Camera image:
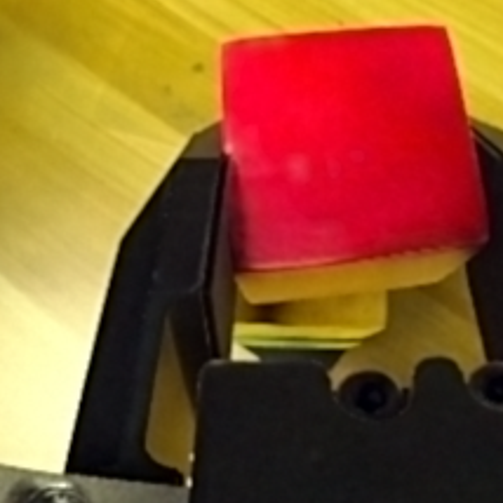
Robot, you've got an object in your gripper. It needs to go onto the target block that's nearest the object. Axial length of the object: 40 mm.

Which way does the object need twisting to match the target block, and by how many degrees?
Clockwise, 7°
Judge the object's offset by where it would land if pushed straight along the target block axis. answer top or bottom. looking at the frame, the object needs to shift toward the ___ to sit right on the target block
bottom
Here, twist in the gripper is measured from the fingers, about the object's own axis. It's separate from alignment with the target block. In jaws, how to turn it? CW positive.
+5°
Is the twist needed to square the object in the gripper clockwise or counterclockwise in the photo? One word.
clockwise
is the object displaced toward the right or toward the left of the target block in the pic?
toward the right
